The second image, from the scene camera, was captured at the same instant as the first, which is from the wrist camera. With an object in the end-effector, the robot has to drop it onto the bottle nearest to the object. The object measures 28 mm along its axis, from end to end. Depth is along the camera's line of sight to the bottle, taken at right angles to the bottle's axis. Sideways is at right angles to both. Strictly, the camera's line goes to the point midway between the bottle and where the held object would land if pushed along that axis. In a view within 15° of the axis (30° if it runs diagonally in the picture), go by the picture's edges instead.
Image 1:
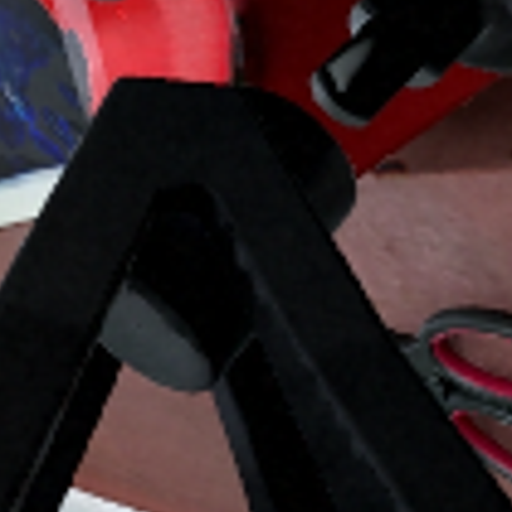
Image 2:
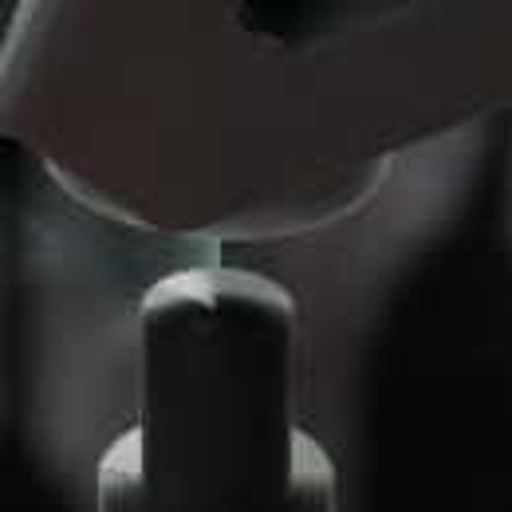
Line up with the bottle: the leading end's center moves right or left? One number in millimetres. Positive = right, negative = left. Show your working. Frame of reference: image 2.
Leading end at (213, 148), bottle at (216, 310)
Gap along the axis ≈ 11.6 mm
Pushed straight on, it lands at (212, 313)
Its miss has a component of 4.3 px left
Scale that way ≈ 17.01 px/mm
Offset = 4.3 / 17.01 = 0.3 mm
Answer: 0.3

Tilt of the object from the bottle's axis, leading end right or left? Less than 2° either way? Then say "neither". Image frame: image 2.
left
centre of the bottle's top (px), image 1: (341, 97)
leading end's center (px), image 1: (281, 154)
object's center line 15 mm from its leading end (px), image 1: (206, 240)
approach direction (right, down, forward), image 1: [0.64, -0.56, 0.53]
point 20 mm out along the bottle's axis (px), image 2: (217, 21)
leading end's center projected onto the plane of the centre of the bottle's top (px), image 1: (338, 97)
